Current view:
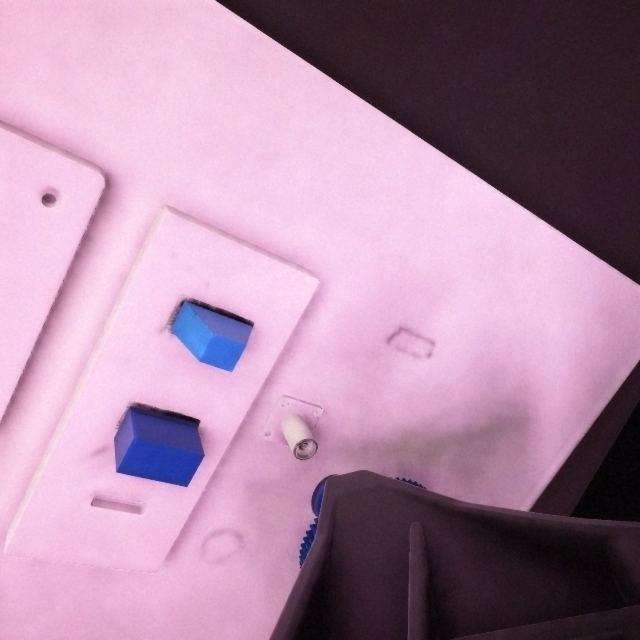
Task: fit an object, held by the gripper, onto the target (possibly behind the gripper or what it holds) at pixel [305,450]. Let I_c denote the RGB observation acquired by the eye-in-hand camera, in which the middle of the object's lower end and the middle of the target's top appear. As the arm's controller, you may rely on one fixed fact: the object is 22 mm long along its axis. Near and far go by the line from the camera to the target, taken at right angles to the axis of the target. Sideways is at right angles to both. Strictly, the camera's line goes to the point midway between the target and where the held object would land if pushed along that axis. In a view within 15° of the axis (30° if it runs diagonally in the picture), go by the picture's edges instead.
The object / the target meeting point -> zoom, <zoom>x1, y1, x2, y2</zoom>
<zoom>290, 410, 410, 530</zoom>
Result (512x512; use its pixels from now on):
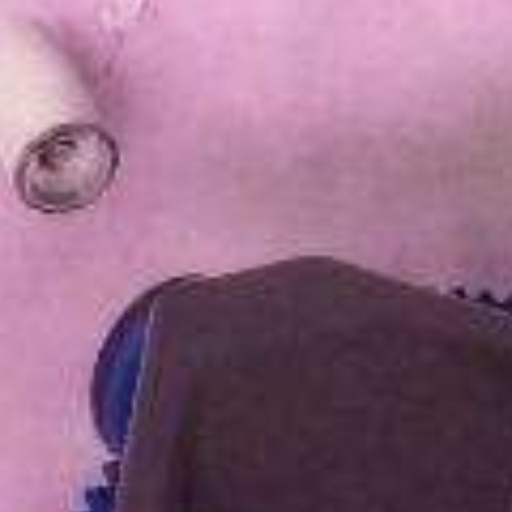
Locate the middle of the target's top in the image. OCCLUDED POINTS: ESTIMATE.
(67, 172)
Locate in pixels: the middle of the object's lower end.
(169, 369)
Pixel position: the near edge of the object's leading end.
(127, 300)
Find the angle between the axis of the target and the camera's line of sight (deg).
42.5°
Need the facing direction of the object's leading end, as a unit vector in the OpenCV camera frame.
[-0.57, -0.12, 0.81]
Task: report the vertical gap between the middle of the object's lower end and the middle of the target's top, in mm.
21.7 mm
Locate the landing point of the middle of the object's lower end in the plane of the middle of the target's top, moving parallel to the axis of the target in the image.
(68, 175)
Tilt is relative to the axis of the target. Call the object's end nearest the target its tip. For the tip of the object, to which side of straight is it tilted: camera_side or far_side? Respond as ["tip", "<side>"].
["tip", "far_side"]
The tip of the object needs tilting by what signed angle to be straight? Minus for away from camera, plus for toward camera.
+8.6°
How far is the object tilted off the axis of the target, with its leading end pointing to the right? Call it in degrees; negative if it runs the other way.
-20.0
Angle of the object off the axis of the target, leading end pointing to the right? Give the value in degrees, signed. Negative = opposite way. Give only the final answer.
-20.0
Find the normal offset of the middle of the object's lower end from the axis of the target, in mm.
0.4 mm
